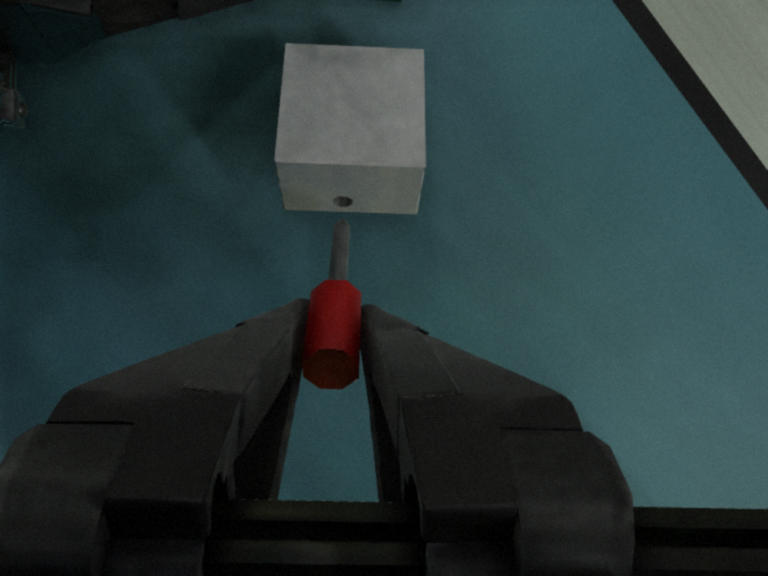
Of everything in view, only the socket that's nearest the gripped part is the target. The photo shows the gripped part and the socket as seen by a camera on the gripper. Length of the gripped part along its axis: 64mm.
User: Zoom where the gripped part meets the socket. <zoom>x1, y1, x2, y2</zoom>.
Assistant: <zoom>260, 150, 440, 330</zoom>
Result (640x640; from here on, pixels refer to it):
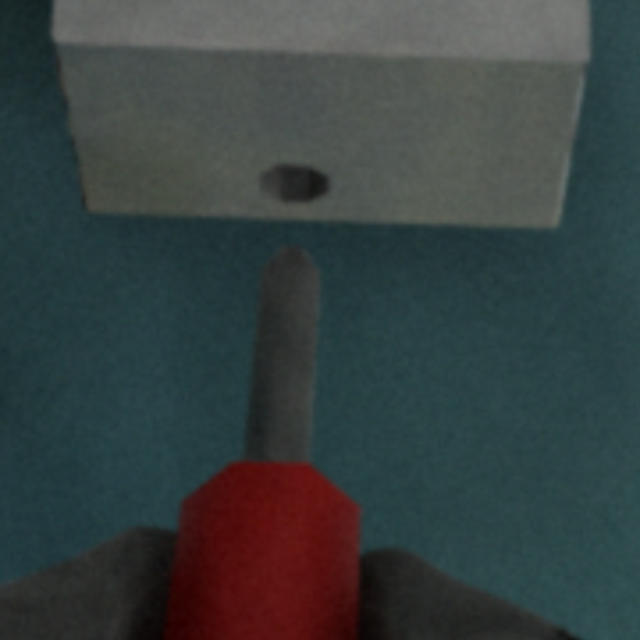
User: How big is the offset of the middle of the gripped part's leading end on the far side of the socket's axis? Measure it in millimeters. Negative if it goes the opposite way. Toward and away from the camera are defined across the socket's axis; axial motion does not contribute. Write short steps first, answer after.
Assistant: Leading end at [292, 256], socket at [293, 183]
Gap along the axis ≈ 11.4 mm
Pushed straight in, it lands at [297, 143]
Its miss has a component of 40.9 px nearer to the camera
Scale that way ≈ 5.89 px/mm
Offset = 40.9 / 5.89 = 6.9 mm
Answer: -6.9
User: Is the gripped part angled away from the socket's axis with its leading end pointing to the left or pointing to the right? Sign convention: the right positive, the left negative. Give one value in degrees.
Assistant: 1
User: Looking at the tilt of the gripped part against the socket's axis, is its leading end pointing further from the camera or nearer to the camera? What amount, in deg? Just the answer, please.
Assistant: further, 29 degrees
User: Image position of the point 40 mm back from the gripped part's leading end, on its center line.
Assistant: [269, 547]
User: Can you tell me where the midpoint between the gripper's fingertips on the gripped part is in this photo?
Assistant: [265, 605]
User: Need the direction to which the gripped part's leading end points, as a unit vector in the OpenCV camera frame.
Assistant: [-0.01, -0.61, 0.79]
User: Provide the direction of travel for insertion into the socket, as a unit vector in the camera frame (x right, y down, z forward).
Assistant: [0.01, -0.92, 0.40]
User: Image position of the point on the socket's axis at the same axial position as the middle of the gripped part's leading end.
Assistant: [288, 294]
